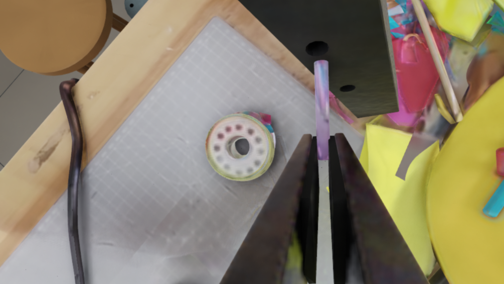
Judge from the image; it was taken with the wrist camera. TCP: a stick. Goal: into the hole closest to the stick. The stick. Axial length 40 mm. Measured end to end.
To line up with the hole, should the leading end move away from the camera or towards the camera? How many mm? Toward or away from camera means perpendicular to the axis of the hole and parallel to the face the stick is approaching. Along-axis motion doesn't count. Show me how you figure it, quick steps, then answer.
Leading end at (321, 62), hole at (317, 49)
Gap along the axis ≈ 3.3 mm
Pushed straight in, it lands at (320, 54)
Its miss has a component of 5.6 px away from the camera
Scale that way ≈ 1.53 px/mm
Offset = 5.6 / 1.53 = 3.7 mm
So: Towards, 3.7 mm
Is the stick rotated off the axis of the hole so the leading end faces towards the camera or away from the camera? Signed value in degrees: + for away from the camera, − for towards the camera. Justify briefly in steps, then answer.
If it were straight, the stick would be seen about 60° from end-on
It's seen about 71° from end-on
Its back end leans 71 - 60 = 11° away from the camera, so its leading end points towards the camera
So: -11
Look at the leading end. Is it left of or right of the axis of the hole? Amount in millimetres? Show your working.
Leading end at (321, 62), hole at (317, 49)
Gap along the axis ≈ 3.3 mm
Pushed straight in, it lands at (320, 54)
Its miss has a component of 3.3 px right
Scale that way ≈ 2.46 px/mm
Offset = 3.3 / 2.46 = 1.3 mm
So: Right, 1.3 mm
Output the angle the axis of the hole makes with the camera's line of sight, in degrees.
57 deg
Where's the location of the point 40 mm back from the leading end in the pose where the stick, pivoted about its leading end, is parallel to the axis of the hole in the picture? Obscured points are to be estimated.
(325, 158)
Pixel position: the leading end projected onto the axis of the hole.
(317, 57)
